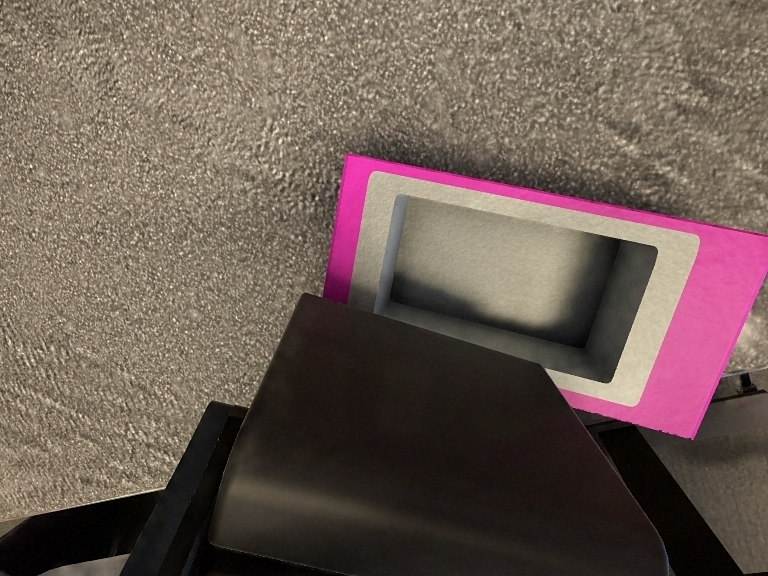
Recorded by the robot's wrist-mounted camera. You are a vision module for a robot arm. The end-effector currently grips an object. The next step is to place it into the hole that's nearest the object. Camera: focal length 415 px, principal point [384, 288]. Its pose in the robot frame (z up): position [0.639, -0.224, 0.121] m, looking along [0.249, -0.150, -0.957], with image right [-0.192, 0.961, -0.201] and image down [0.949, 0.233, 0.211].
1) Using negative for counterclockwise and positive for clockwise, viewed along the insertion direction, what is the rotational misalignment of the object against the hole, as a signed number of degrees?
+8°

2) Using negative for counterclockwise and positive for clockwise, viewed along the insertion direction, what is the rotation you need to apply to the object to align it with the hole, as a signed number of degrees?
-8°

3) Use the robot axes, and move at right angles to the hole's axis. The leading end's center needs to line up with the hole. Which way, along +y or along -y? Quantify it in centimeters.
+y, 2.07 cm

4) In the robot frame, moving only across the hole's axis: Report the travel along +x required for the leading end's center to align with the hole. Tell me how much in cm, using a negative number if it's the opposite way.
-3.28

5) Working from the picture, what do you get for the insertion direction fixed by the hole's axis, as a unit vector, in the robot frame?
[0.00, 0.00, -1.00]

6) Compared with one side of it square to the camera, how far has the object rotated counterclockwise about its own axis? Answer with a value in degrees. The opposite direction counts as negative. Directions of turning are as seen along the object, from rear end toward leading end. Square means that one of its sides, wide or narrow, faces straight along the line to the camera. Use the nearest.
-25

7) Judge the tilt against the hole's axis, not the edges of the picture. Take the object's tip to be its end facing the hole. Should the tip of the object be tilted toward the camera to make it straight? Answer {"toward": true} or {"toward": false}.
{"toward": false}

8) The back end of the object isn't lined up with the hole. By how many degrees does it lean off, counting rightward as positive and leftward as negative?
+13°

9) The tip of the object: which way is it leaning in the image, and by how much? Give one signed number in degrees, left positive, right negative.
13°

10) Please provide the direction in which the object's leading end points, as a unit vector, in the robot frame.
[-0.10, -0.24, -0.97]

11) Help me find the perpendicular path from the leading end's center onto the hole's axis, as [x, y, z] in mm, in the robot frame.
[-32.8, 20.7, 0.0]

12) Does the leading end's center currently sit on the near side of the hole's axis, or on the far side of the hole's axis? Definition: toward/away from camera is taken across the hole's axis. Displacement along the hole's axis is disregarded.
far side

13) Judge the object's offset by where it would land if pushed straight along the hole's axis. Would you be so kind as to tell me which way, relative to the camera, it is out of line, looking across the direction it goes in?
Away from the camera
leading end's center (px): [403, 387]
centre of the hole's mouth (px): [503, 288]
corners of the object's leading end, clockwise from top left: [302, 290], [544, 364], [488, 468], [267, 410]
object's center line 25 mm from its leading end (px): [410, 449]
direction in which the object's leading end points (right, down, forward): [-0.01, -0.35, 0.94]

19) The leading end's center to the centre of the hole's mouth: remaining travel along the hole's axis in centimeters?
Hard to tell from nearly end-on: probably 0.30 to 1.60 cm. A look from the side would help.
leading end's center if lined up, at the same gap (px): [506, 297]
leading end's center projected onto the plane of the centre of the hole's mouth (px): [409, 372]
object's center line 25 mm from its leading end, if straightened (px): [387, 435]
